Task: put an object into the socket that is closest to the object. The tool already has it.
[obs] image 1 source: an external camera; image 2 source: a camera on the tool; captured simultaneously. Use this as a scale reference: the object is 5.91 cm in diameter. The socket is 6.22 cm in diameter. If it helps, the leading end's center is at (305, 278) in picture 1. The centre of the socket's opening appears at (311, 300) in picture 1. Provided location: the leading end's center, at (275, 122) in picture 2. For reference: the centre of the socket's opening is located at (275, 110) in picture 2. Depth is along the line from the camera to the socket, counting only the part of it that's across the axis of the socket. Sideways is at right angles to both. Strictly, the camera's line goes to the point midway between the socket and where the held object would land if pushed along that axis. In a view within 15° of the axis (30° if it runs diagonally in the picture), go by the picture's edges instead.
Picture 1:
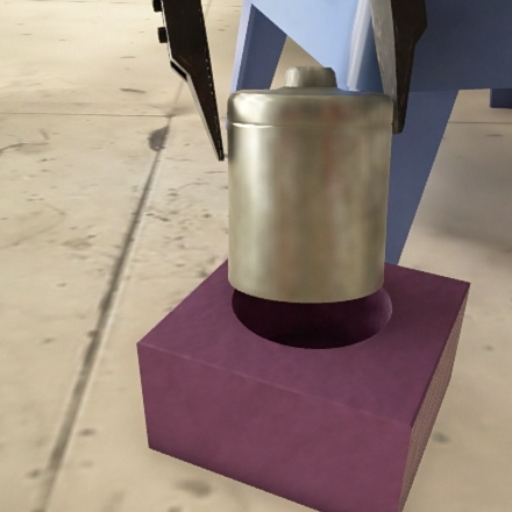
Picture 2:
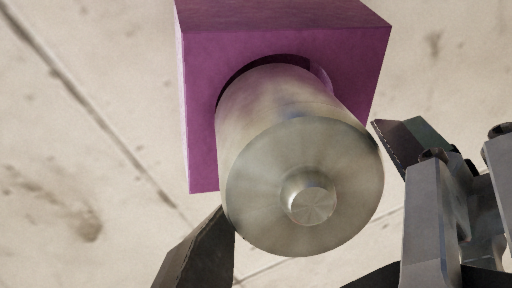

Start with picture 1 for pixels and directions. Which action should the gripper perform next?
Swing the object's tail end 15° towards the camera, pivoting on its leading end. Move the object 2.8 mm right. Then push it straight in.

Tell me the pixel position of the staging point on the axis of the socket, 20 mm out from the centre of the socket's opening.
(314, 255)

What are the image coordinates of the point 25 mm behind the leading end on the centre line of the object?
(307, 213)

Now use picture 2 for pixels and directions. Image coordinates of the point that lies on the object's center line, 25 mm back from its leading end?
(284, 143)

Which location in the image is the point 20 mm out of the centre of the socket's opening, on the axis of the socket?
(286, 133)

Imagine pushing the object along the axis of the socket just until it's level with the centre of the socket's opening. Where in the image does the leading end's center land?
(270, 112)

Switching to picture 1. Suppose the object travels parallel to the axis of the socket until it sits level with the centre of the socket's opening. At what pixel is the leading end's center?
(304, 299)

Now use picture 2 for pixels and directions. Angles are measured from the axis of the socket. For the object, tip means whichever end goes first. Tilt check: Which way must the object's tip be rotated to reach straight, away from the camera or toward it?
The tip must be rotated 15° toward the camera.

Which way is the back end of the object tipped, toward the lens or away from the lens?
Toward the lens
